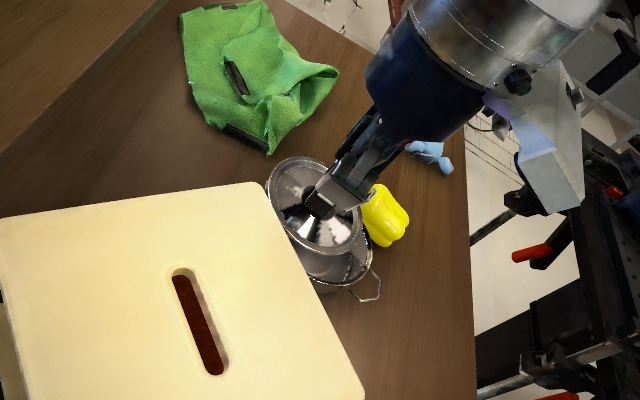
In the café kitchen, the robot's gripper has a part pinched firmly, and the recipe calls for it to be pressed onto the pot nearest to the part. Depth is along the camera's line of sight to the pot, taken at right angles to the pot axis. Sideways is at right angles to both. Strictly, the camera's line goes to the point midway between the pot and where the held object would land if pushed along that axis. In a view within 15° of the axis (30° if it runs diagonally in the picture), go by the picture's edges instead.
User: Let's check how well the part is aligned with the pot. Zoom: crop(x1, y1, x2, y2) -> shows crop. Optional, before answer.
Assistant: crop(160, 80, 420, 340)
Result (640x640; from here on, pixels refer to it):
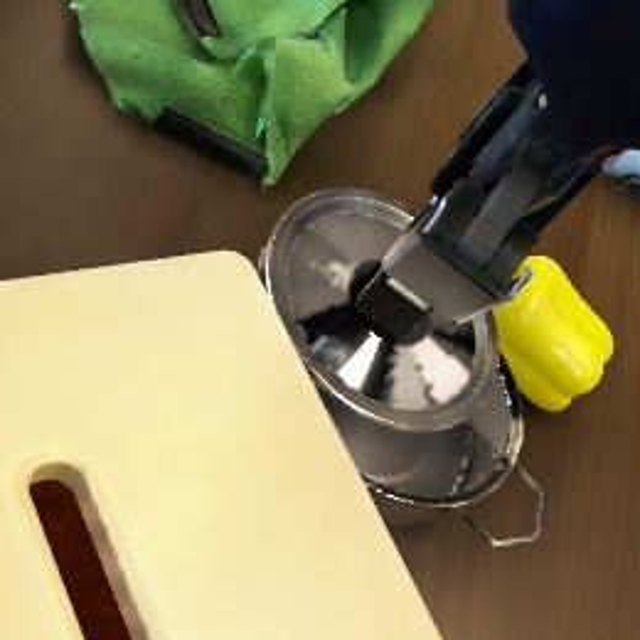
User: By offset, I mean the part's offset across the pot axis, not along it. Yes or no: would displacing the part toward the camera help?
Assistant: Yes
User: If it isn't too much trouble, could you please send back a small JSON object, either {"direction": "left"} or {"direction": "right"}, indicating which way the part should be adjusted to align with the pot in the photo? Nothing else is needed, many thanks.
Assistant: {"direction": "right"}
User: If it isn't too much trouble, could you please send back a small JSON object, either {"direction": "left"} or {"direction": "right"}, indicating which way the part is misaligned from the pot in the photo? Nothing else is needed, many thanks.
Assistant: {"direction": "left"}
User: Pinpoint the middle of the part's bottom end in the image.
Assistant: (384, 307)
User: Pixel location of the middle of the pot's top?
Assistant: (407, 380)
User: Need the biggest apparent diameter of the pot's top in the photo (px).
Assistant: 276 px
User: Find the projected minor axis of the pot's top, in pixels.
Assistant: 201 px
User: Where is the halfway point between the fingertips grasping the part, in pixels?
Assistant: (394, 299)
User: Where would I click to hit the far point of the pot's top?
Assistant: (467, 309)
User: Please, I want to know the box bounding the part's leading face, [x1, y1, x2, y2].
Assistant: [279, 207, 479, 416]
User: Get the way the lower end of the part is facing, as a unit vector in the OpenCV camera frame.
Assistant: [-0.54, 0.48, 0.69]
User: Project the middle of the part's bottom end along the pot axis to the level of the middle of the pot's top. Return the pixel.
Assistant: (365, 330)
